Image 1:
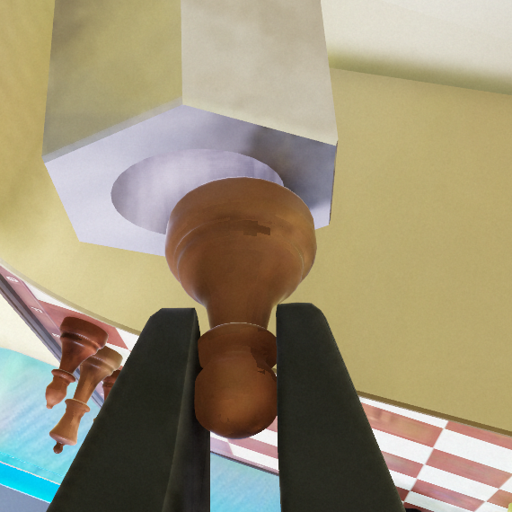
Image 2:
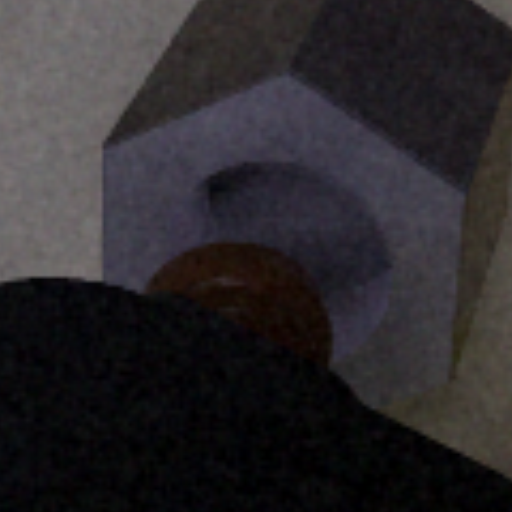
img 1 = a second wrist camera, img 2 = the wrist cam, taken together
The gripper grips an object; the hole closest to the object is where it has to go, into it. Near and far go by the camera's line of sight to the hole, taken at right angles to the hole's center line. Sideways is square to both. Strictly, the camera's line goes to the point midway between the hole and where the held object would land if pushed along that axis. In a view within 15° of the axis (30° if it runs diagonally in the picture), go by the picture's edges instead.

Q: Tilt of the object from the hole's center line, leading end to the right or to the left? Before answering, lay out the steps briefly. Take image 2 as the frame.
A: Leading end at [232, 321]
10 mm back along its center line: [235, 407]
If it were straight, that would be at [197, 391]
The difference has a component of 40.8 px to the right
At about 15.74 px/mm, that's 40.8 / 15.74 = 2.6 mm
Its tail end leans asin(2.6 / 10) = 15° that way, so its leading end points to the left
Answer: Left
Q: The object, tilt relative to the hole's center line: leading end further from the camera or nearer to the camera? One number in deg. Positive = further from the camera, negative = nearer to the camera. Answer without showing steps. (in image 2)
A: 0
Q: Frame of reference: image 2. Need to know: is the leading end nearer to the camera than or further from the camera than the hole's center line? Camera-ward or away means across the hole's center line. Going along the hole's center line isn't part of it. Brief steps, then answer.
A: Image 2: leading end at [232, 321], hole at [278, 267]
Image 1: leading end at [241, 227], hole at [198, 196]
Let g be the gap along the axis, d the offset away from image 2's camera, and s the offset to the right in image 2
s ≈ -1.2 mm
In image 2 it looks 4.6 mm out along the axis: 0.47 g + 0.88 d + 0.01 s = 4.6
In image 1 it looks 2.8 mm out along the axis: 0.86 g - 0.12 d - 0.49 s = 2.8
Solving: g = 3.1 mm, d = 3.6 mm
Answer: Further
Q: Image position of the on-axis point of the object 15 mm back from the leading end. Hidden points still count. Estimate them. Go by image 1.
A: [240, 370]
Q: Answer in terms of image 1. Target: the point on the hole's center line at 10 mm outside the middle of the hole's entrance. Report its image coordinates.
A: [201, 298]
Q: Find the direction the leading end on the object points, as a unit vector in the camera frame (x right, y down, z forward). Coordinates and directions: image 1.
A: [-0.04, -0.70, 0.71]
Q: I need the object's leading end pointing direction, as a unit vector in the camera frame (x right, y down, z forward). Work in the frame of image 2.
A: [-0.05, -0.58, 0.81]
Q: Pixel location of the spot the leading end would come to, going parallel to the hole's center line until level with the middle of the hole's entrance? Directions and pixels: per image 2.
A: [241, 300]
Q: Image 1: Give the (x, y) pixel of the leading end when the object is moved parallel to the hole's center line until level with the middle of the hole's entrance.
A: [239, 197]
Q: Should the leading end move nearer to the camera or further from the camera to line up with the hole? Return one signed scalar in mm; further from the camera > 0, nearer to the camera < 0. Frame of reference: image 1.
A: -0.5
